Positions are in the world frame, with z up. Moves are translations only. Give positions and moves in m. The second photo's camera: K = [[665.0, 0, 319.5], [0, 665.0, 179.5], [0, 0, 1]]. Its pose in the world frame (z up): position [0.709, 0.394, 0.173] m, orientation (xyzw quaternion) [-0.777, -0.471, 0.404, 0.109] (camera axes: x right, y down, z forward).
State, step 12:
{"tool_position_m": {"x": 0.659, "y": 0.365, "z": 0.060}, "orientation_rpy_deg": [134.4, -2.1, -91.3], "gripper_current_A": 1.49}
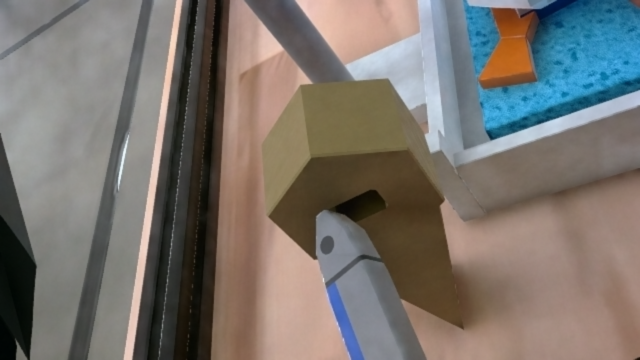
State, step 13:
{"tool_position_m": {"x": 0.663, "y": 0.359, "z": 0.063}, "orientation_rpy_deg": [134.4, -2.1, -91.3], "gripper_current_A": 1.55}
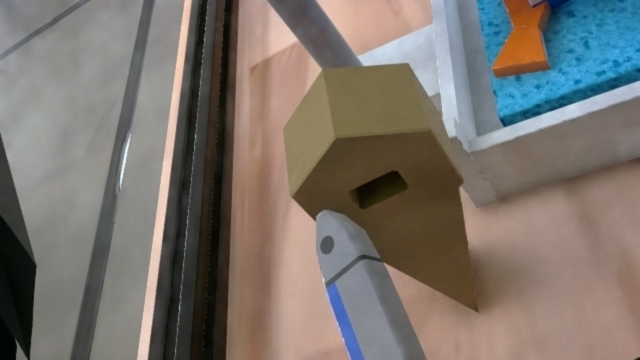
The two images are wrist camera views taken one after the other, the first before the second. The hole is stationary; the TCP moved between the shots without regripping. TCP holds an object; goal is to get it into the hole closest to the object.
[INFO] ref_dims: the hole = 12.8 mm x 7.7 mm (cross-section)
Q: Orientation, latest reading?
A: [134.4, -2.1, -91.3]
